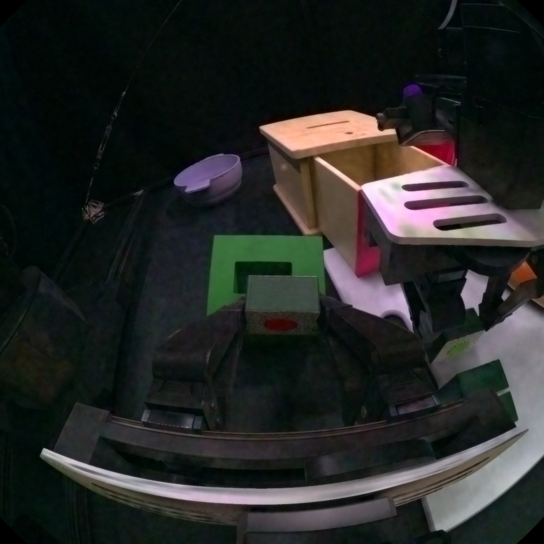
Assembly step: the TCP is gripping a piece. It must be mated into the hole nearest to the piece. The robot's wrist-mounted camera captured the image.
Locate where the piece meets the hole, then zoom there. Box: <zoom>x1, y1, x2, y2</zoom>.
<zoom>170, 220, 370, 420</zoom>
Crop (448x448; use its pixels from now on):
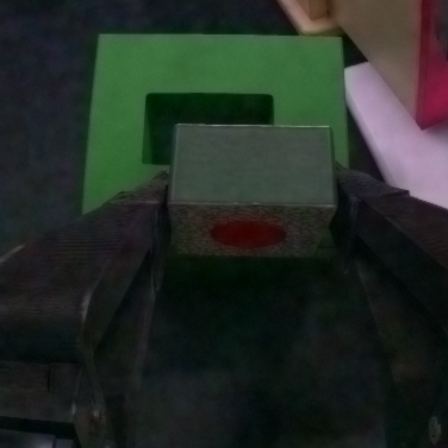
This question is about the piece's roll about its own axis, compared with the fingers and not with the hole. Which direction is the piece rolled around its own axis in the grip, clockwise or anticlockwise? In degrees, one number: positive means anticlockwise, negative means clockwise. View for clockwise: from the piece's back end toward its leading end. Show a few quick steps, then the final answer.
Across its leading end, its midline runs from (178, 218) to (311, 221)
Square in the fingers, that would run from (178, 220) to (311, 218)
So it's rolled about 2° clockwise
=> -2
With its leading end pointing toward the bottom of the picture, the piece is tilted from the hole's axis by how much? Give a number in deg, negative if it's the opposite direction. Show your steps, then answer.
Leading end at (245, 220)
30 mm back along its center line: (249, 175)
If it were straight, that would be at (248, 202)
The difference has a component of 27.4 px toward the top of the picture
At about 4.29 px/mm, that's 27.4 / 4.29 = 6.4 mm
Its back end leans asin(6.4 / 30) = 12° that way, so its leading end points toward the bottom of the picture
=> 12
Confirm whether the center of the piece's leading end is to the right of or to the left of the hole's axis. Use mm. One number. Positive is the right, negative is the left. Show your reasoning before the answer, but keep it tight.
Leading end at (245, 220), hole at (208, 129)
Gap along the axis ≈ 3.0 mm
Pushed straight in, it lands at (244, 221)
Its miss has a component of 36.6 px to the right
Scale that way ≈ 3.47 px/mm
Offset = 36.6 / 3.47 = 10.5 mm
=> 10.5
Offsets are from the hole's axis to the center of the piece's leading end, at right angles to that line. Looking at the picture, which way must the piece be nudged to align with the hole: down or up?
Up
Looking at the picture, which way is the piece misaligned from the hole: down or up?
Down
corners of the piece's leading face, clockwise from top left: (180, 183), (310, 186), (313, 257), (175, 255)
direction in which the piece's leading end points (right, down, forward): [-0.01, 0.51, 0.86]
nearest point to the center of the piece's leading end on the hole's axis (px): (208, 126)
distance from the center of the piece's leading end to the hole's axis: 29.4 mm
